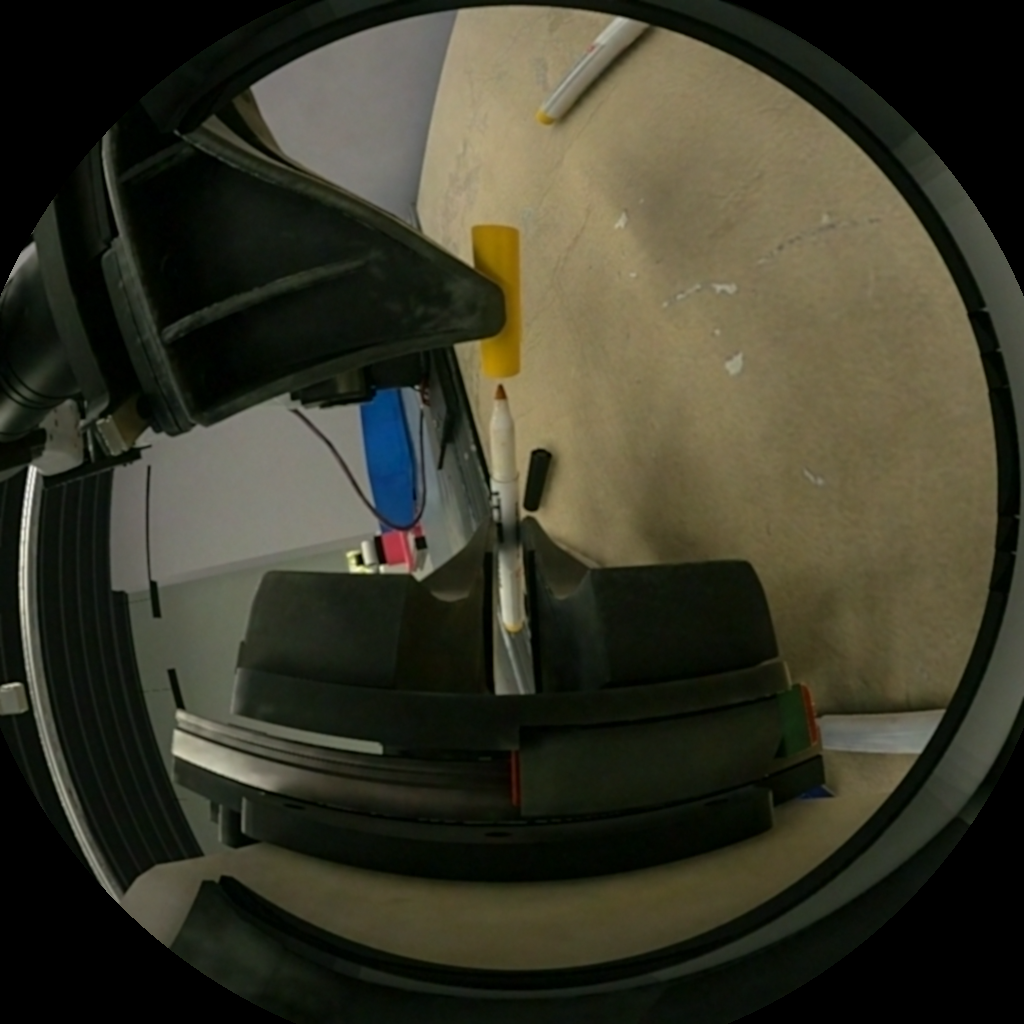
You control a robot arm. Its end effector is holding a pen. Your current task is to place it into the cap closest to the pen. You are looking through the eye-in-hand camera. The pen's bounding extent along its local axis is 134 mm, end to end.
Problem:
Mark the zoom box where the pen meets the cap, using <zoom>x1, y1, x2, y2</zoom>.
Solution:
<zoom>420, 320, 570, 470</zoom>
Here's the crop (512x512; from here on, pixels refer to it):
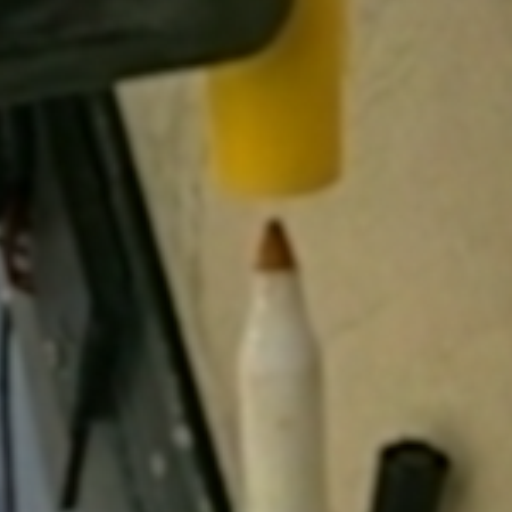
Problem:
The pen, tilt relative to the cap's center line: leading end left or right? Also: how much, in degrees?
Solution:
0°
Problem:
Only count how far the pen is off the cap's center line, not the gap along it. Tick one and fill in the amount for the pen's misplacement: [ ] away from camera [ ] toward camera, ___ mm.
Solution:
Away from camera, 2.3 mm
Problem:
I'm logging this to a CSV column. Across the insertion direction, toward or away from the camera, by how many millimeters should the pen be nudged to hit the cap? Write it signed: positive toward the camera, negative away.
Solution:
2.3
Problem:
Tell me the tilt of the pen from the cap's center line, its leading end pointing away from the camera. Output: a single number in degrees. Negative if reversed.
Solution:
-1
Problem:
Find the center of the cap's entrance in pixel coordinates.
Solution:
(279, 175)
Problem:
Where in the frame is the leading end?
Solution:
(274, 218)
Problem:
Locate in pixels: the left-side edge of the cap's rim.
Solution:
(222, 178)
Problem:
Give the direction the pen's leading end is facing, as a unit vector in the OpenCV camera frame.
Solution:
[-0.03, -0.73, -0.68]
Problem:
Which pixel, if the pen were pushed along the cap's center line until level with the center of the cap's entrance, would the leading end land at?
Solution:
(271, 166)
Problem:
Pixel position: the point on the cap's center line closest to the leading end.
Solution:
(281, 228)
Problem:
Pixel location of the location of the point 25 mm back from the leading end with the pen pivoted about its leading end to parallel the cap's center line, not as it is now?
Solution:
(287, 457)
